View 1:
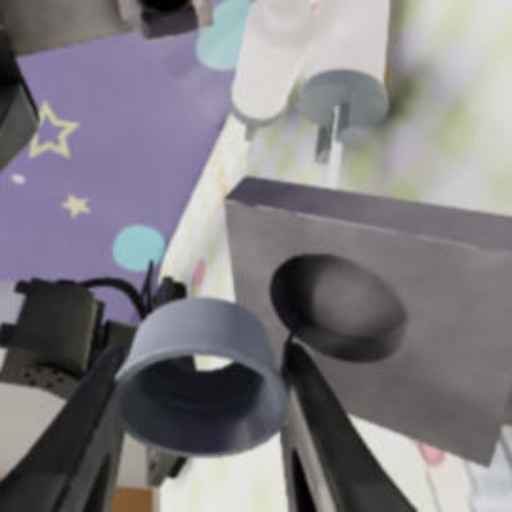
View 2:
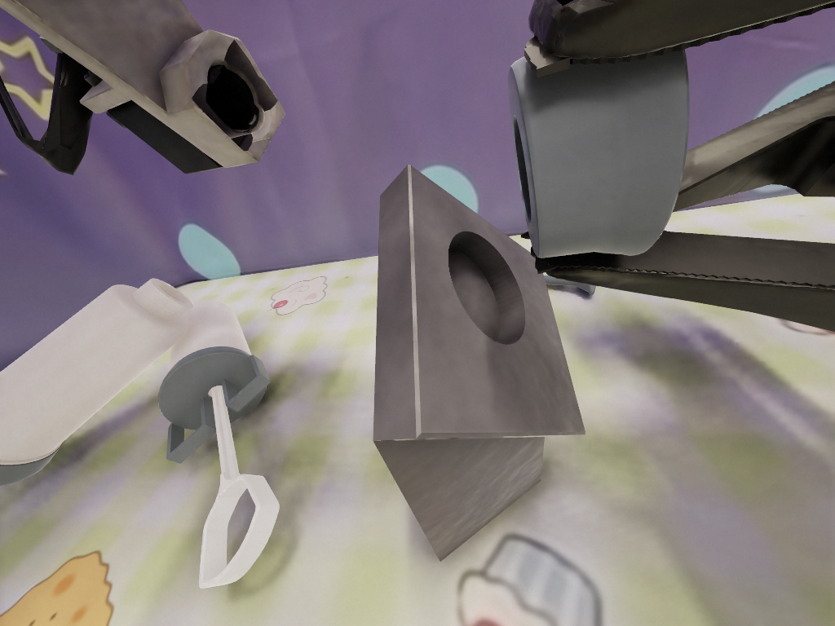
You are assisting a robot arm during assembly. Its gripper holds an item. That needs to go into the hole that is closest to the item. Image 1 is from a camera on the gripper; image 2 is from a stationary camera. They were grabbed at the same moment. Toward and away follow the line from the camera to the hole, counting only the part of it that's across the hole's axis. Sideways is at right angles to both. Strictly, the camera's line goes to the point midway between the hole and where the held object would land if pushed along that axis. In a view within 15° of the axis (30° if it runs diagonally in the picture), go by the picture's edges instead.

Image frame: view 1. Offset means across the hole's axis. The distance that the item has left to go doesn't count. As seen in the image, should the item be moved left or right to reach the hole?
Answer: Right
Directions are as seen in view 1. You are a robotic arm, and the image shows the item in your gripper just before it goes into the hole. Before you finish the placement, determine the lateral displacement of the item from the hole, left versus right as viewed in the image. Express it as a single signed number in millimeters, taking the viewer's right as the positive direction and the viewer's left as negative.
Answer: -22.8 mm
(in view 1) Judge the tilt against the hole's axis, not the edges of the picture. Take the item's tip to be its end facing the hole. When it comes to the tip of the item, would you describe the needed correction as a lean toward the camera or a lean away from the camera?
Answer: Toward
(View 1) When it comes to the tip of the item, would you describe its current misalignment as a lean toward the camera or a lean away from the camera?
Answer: Away
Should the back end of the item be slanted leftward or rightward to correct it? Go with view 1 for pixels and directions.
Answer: It should be slanted leftward.
